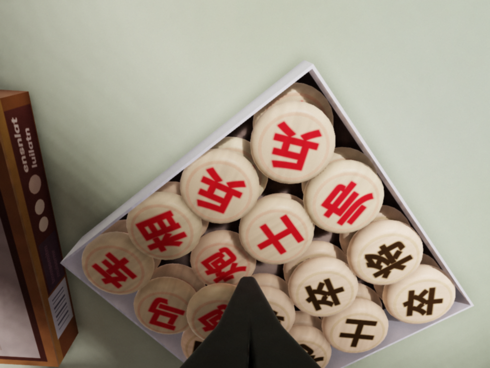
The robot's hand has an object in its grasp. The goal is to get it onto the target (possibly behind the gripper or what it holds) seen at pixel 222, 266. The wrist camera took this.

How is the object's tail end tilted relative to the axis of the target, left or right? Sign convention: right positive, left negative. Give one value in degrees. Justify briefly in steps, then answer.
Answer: Leading end at (223, 306)
10 mm back along its center line: (221, 327)
If it were straight, that would be at (221, 327)
The difference has a component of 0.0 px left
At about 2.78 px/mm, that's 0.0 / 2.78 = 0.0 mm
Its tail end leans asin(0.0 / 10) = 0° that way
=> 0
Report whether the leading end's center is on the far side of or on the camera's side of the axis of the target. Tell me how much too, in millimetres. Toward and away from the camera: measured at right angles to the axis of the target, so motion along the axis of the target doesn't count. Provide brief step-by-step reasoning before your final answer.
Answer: Leading end at (223, 306), target at (222, 266)
Gap along the axis ≈ 8.7 mm
Pushed straight on, it lands at (224, 290)
Its miss has a component of 23.6 px away from the camera
Scale that way ≈ 1.96 px/mm
Offset = 23.6 / 1.96 = 12.0 mm
=> 12.0 mm to the far side
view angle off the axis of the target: 39°
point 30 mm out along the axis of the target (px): (214, 327)
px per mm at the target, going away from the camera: 2.0
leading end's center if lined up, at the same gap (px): (220, 281)
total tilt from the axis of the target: 1°
